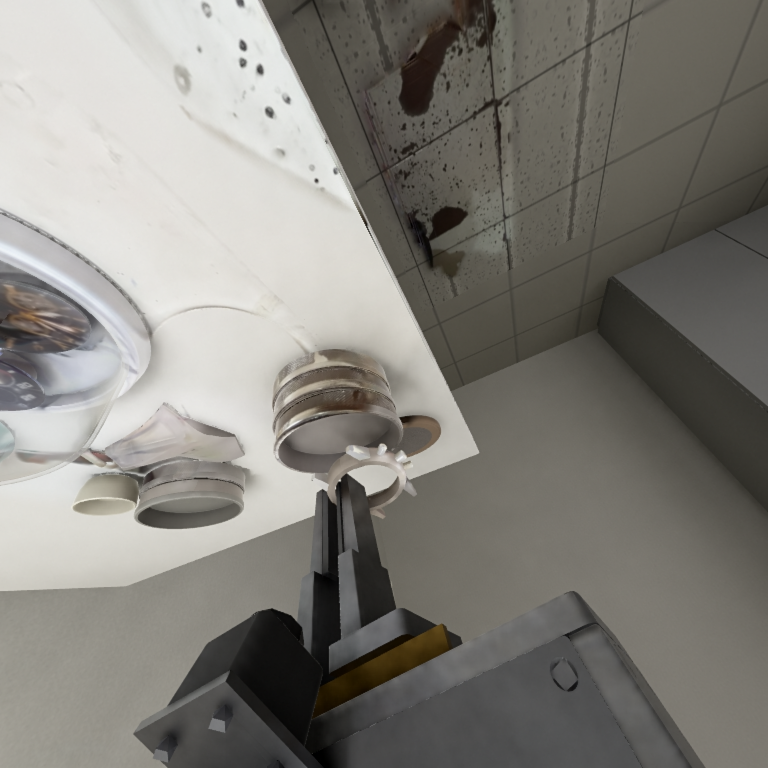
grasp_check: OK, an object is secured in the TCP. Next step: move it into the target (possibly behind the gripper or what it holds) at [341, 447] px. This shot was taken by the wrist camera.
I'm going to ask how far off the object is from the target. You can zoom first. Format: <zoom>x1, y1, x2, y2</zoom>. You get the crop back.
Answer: <zoom>220, 350, 480, 610</zoom>
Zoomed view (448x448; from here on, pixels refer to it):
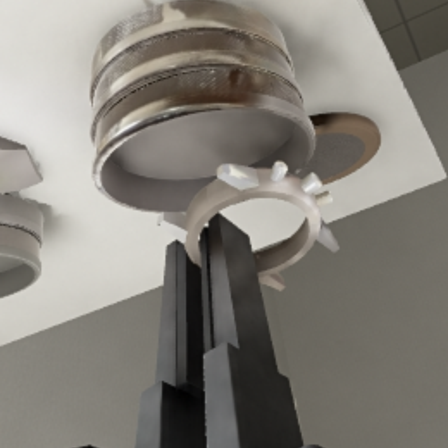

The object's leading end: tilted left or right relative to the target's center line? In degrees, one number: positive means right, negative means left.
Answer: +1

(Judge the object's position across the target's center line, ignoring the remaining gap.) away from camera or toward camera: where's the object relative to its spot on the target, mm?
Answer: away from camera, 4.1 mm

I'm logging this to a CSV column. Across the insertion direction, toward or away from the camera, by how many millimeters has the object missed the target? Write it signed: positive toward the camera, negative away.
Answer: -4.1

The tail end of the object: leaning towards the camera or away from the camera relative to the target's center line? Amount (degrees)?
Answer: 20 degrees towards

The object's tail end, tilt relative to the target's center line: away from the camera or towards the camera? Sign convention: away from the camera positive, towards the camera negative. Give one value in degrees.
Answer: -20

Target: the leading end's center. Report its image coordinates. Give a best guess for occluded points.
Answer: (250, 213)

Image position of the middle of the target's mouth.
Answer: (209, 167)

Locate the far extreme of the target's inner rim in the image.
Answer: (218, 207)

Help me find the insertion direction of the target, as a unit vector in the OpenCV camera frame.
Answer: [-0.22, -0.78, 0.59]

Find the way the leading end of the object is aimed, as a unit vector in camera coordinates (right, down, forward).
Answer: [-0.19, -0.53, 0.83]

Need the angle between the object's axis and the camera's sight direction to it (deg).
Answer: 49

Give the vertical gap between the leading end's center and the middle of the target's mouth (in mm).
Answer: 15.7

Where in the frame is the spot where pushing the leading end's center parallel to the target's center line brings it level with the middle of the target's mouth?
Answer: (241, 166)

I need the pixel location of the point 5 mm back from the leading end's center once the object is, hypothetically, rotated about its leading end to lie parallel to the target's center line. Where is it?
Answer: (253, 230)
